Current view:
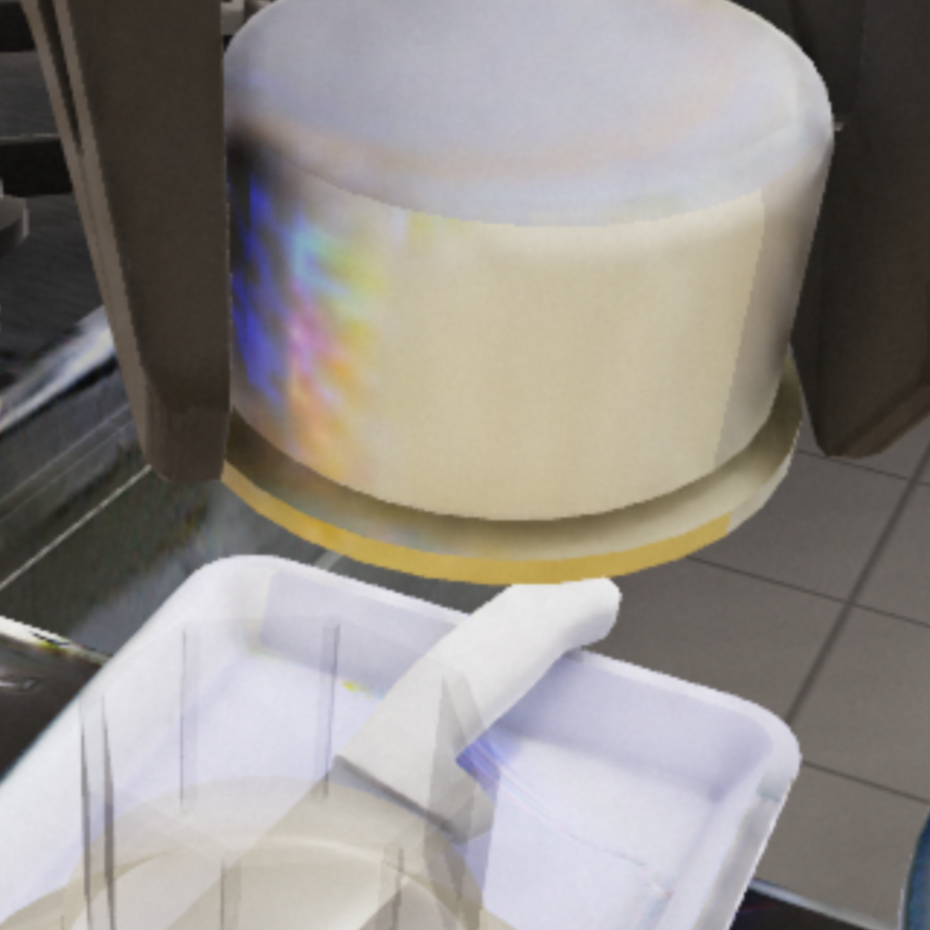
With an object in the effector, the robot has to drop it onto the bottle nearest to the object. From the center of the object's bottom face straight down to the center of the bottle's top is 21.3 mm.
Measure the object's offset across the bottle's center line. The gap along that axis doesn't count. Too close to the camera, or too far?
Too far.
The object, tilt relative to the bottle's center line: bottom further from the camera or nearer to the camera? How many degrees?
Further, 6 degrees
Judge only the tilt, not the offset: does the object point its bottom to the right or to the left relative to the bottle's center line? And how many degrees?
Right, 1 degree
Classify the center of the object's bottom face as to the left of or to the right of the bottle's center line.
Right
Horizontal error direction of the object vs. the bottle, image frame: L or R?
R
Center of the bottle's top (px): (286, 730)
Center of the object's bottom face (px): (486, 391)
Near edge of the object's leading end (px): (480, 584)
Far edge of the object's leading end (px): (491, 237)
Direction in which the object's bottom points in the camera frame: [-0.01, 0.72, 0.70]
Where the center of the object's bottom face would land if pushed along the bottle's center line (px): (448, 710)
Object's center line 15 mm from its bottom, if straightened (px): (519, 117)
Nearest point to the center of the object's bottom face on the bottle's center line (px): (305, 408)
